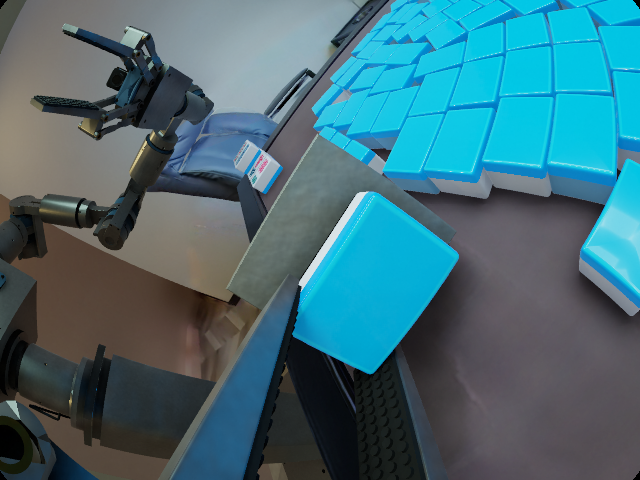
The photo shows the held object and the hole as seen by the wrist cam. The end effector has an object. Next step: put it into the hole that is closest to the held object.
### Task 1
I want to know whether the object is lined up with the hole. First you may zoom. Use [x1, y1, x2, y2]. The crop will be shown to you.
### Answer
[230, 130, 470, 370]
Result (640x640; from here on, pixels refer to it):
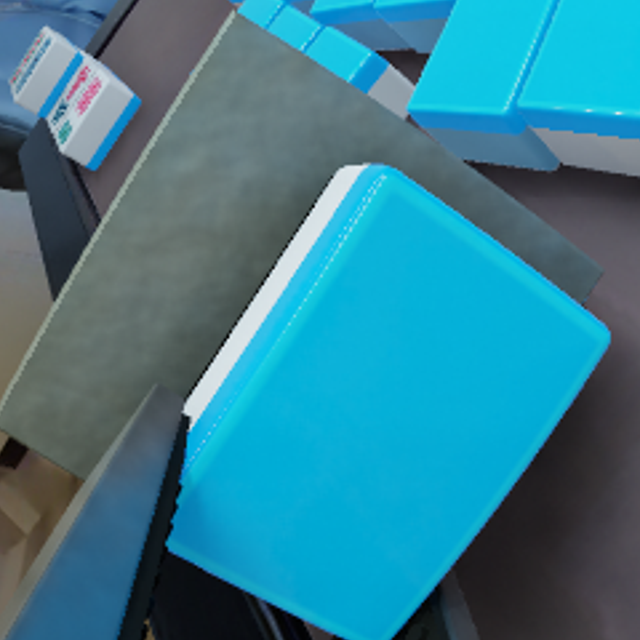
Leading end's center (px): [349, 380]
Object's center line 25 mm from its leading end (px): [388, 441]
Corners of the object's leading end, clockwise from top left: [343, 159], [540, 299], [348, 569], [148, 458]
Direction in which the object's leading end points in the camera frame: [-0.03, -0.16, 0.99]
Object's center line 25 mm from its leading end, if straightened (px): [373, 455]
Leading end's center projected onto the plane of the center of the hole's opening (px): [343, 364]

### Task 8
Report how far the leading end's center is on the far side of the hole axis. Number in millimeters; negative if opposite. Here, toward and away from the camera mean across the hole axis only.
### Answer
-1.8

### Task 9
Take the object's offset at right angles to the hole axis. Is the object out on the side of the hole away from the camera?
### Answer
No

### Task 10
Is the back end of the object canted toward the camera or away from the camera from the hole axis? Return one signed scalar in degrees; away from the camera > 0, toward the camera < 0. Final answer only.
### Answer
-2

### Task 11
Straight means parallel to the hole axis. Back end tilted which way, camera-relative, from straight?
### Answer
Toward the camera.

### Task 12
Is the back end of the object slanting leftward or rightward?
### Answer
It slants rightward.

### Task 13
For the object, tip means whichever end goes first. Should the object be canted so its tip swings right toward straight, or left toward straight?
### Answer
Right
